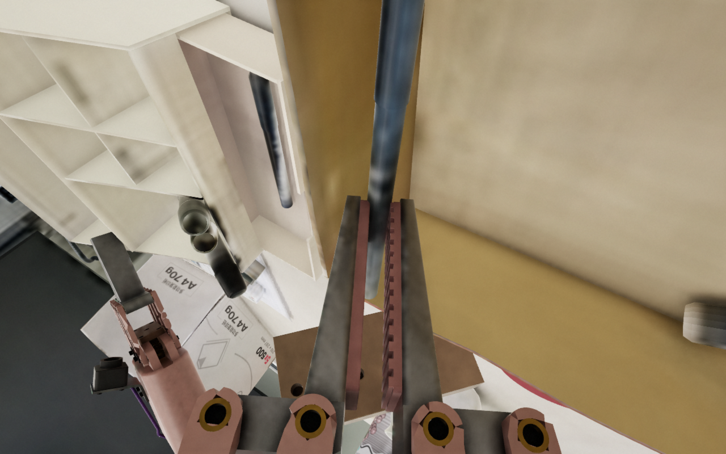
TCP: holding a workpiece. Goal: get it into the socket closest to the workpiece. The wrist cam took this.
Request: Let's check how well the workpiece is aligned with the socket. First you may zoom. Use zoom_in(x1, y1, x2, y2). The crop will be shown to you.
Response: zoom_in(270, 220, 470, 420)
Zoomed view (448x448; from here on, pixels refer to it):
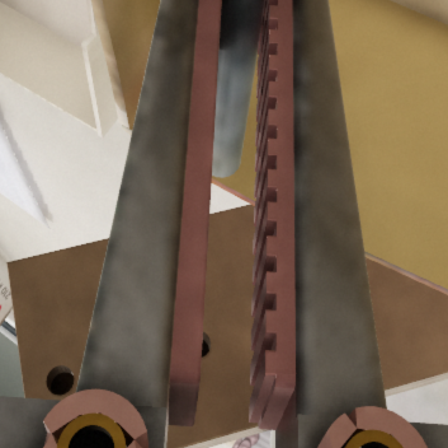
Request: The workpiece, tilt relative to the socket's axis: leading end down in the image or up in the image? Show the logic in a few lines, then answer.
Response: Leading end at (220, 162)
30 mm back along its center line: (231, 72)
If it were straight, that would be at (229, 91)
The difference has a component of 19.8 px up in the image
At about 5.4 px/mm, that's 19.8 / 5.4 = 3.7 mm
Its rear end leans asin(3.7 / 30) = 7° that way, so its leading end points down in the image
=> down
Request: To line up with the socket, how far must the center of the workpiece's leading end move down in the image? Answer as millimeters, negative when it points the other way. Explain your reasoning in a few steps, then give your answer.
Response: Leading end at (220, 162), socket at (197, 344)
Gap along the axis ≈ 125.4 mm
Pushed straight in, it lands at (199, 314)
Its miss has a component of 29.8 px up in the image
Scale that way ≈ 3.31 px/mm
Offset = 29.8 / 3.31 = 9.0 mm
=> 9.0
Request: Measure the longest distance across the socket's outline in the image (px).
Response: 28 px
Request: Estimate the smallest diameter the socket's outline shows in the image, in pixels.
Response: 27 px
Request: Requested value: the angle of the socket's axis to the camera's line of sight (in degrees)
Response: 11°
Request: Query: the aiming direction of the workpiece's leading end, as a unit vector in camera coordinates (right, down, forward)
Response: [-0.05, 0.63, 0.77]
